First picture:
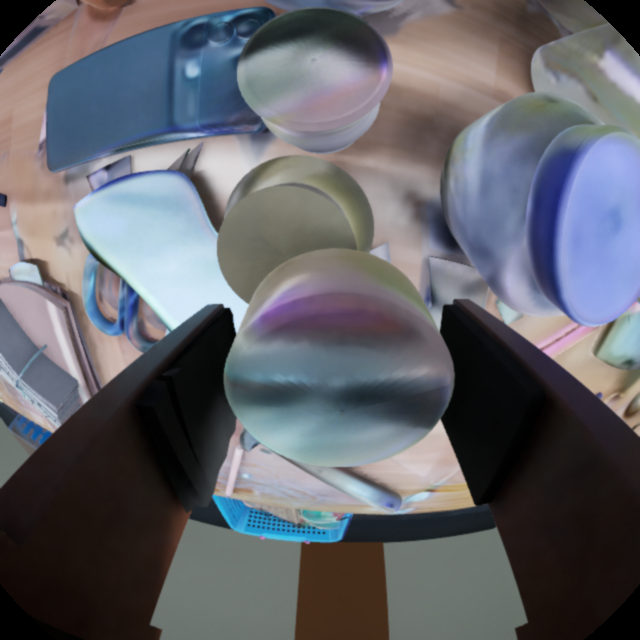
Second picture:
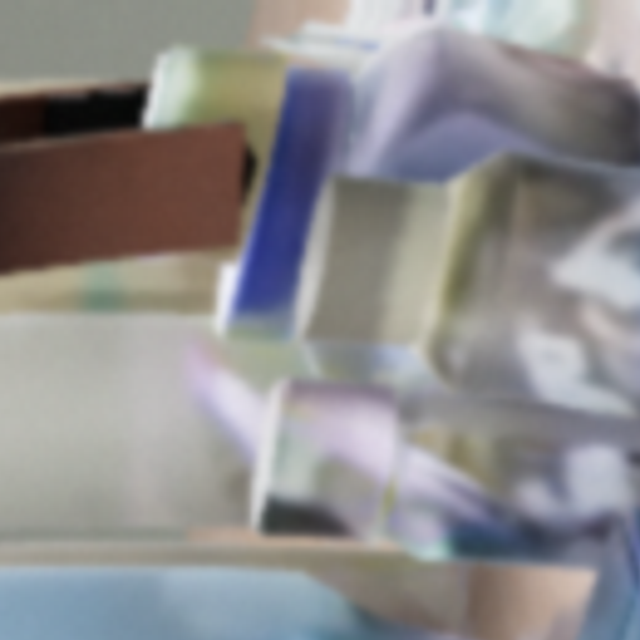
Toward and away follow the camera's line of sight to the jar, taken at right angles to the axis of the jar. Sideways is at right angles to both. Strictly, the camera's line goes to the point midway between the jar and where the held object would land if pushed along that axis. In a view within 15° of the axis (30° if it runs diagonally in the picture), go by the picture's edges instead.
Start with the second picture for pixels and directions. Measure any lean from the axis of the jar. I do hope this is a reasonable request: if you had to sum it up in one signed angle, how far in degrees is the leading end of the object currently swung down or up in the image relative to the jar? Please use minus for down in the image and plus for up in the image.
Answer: -1.6°
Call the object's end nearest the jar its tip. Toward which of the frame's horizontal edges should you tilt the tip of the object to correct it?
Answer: Toward the top edge
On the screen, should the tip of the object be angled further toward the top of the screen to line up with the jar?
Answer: Yes
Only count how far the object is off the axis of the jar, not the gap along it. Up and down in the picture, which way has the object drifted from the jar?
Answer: Up
